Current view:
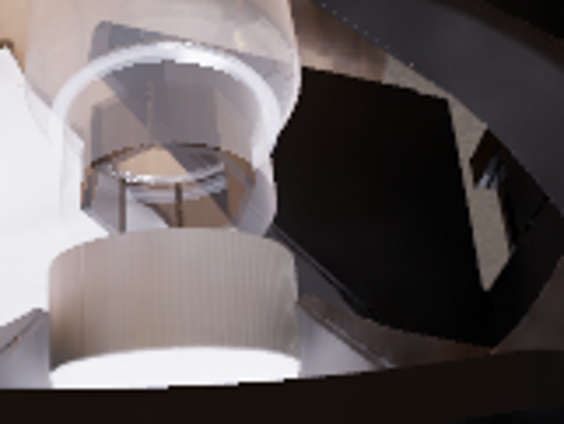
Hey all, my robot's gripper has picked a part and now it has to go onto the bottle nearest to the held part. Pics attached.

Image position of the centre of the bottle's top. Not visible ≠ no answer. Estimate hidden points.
(166, 198)
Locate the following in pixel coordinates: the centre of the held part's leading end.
(170, 271)
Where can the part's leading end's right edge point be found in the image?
(293, 263)
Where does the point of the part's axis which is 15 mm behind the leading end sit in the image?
(175, 363)
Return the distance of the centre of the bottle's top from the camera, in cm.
16.5 cm
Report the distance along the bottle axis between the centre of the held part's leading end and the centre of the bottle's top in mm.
6.4 mm
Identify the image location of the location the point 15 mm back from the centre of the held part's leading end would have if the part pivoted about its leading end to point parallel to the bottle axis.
(174, 353)
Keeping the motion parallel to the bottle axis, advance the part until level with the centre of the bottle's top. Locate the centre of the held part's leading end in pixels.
(169, 238)
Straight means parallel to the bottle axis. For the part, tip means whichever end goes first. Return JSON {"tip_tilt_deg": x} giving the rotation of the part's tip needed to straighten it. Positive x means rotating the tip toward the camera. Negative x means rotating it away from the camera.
{"tip_tilt_deg": -16}
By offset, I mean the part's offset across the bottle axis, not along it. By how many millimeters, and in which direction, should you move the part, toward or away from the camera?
10.1 mm toward the camera
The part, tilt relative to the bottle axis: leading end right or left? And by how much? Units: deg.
0 degrees
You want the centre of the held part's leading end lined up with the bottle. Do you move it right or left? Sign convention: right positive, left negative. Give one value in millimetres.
-0.2
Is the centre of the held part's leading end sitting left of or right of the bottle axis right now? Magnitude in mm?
Right, 0.2 mm
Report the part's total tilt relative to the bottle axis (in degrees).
16 degrees
